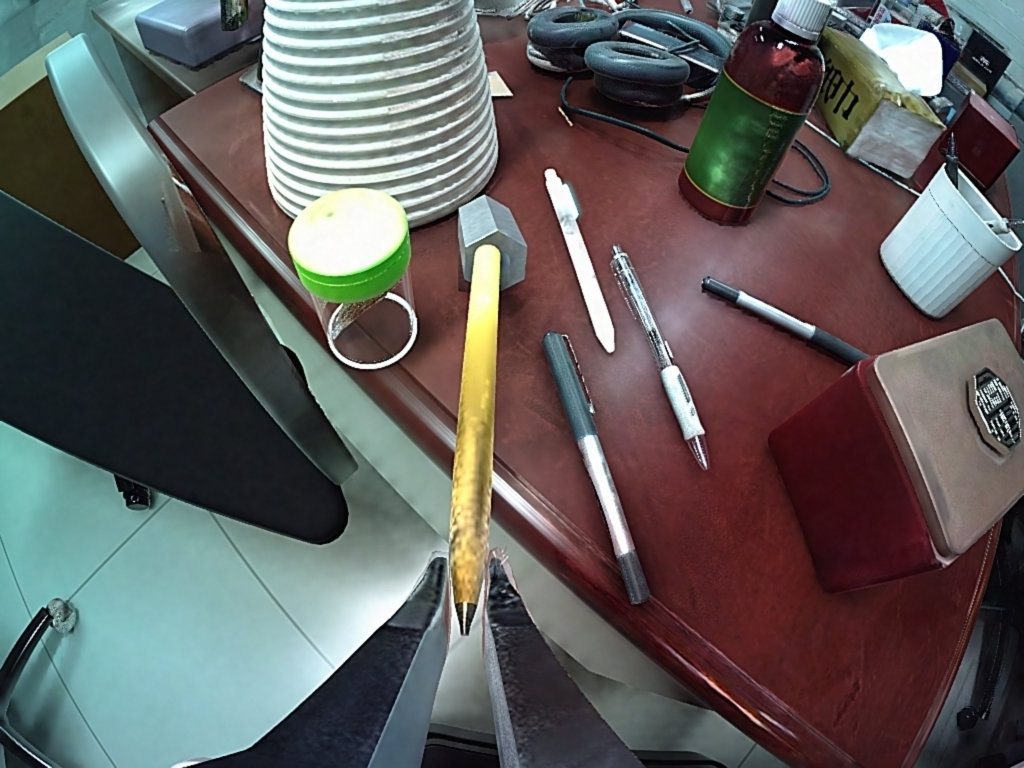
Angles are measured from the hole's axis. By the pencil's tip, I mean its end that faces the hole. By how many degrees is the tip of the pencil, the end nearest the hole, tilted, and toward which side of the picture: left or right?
11° to the right

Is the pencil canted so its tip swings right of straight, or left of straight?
Right

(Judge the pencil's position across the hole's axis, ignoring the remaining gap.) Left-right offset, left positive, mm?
2 mm

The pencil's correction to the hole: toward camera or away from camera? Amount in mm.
Away from camera, 5 mm.

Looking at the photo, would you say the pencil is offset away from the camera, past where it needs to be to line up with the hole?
No

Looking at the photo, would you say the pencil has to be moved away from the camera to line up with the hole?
Yes

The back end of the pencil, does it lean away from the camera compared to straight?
Yes
